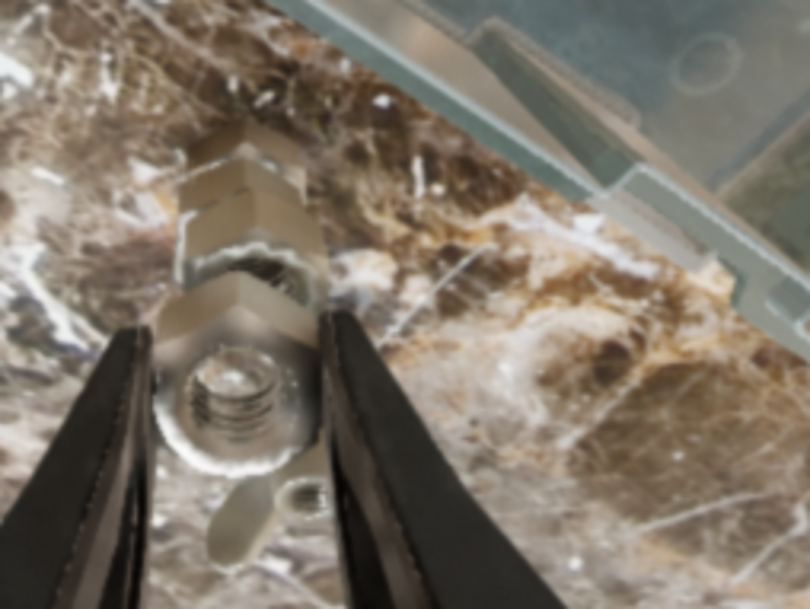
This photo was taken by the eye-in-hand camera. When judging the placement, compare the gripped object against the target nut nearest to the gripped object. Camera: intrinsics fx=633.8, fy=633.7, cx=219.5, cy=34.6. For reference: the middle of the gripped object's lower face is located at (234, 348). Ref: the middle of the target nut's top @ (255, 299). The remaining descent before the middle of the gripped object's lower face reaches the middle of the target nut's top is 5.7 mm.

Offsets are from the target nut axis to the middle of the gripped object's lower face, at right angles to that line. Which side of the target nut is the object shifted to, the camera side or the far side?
The far side, 4.1 mm.

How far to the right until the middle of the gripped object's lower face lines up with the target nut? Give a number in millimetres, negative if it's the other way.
3.8

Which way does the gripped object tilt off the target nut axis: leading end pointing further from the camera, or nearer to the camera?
further

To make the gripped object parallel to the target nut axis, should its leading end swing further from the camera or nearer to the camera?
nearer

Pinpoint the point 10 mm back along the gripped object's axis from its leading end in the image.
(236, 390)

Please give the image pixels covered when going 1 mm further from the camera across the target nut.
4.8

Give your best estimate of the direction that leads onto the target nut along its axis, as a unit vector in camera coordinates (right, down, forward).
[-0.01, -0.36, 0.93]

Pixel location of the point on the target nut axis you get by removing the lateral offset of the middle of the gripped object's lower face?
(258, 326)

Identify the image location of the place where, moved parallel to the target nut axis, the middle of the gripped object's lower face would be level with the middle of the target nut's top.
(233, 320)
